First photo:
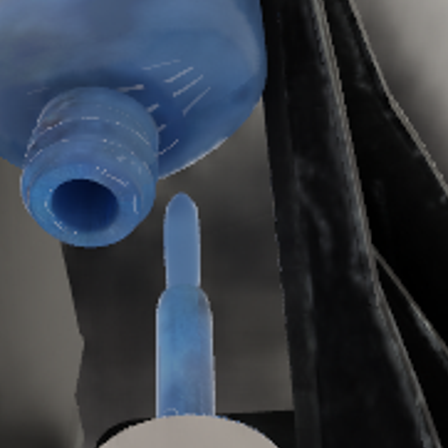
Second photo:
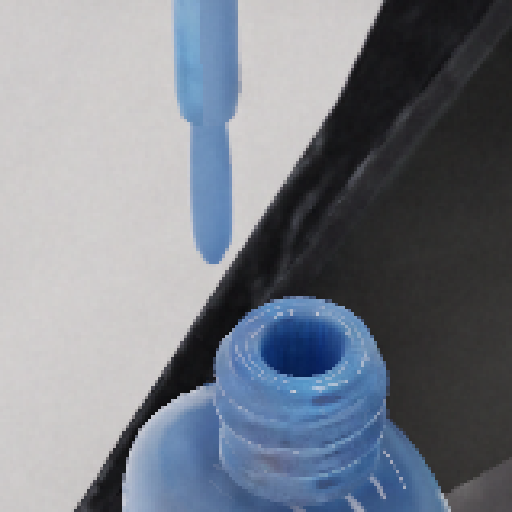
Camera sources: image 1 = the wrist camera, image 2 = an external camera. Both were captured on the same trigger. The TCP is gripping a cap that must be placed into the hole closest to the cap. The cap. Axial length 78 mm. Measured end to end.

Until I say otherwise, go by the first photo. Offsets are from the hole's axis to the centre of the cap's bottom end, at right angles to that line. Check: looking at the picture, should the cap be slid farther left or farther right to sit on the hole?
Farther left

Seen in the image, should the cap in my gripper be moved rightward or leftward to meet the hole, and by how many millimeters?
Leftward, 8.7 mm

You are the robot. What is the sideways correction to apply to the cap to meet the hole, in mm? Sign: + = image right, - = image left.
-8.7 mm

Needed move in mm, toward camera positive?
-4.3 mm

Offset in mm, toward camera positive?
4.3 mm

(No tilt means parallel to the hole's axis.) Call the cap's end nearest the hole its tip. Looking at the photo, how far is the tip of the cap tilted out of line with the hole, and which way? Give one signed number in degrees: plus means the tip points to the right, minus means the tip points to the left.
-5°

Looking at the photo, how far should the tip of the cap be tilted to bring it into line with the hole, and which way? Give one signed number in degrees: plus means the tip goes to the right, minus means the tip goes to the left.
5°

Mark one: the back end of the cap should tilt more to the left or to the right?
left
